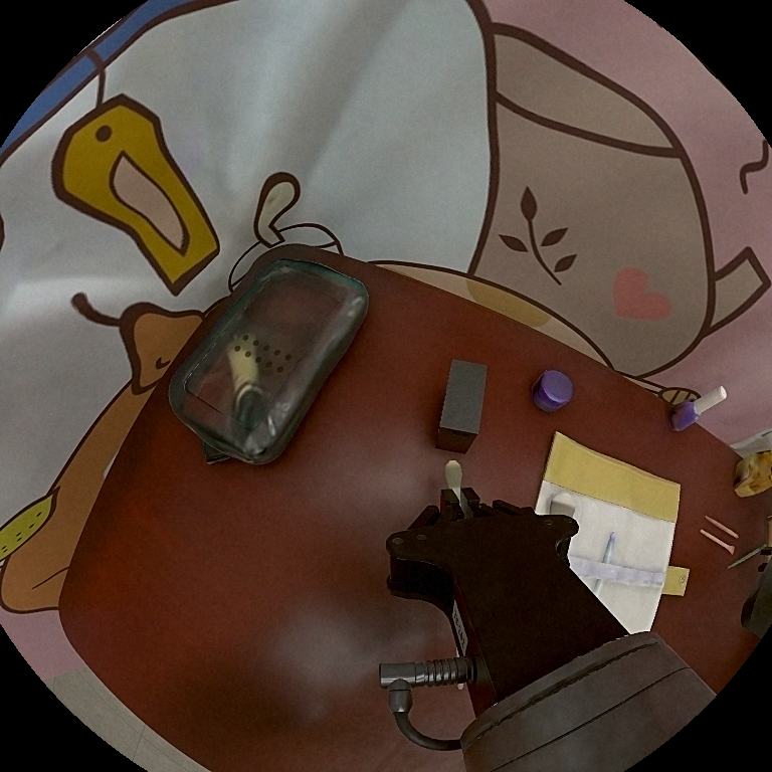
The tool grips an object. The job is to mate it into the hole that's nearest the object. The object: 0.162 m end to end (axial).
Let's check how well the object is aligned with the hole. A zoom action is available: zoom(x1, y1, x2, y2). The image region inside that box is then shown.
zoom(420, 400, 530, 510)
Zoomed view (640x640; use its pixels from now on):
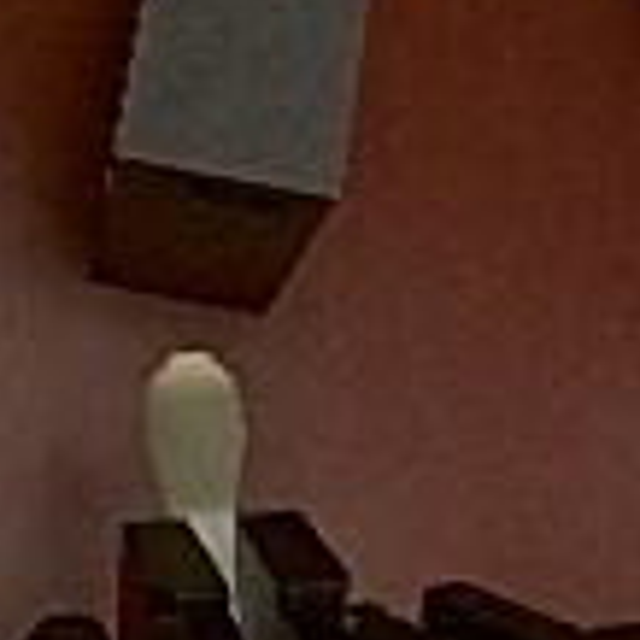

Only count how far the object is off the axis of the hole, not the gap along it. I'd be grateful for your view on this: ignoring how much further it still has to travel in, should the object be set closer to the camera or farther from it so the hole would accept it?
farther

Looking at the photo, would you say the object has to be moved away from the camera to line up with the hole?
Yes

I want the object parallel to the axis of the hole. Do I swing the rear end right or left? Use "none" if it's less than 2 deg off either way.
left

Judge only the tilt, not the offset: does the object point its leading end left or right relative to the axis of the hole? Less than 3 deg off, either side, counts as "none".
left

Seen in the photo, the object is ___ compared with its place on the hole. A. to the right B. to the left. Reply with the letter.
B

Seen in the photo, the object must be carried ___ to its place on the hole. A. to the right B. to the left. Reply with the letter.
A
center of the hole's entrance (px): [236, 198]
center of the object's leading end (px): [188, 355]
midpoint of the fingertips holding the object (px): [200, 580]
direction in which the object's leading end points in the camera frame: [-0.03, -0.92, 0.39]
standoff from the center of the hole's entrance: 0.0203 m
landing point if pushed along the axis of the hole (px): [220, 185]
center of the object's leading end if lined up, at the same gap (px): [205, 366]
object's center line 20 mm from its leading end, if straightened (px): [152, 530]
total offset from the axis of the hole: 0.0042 m
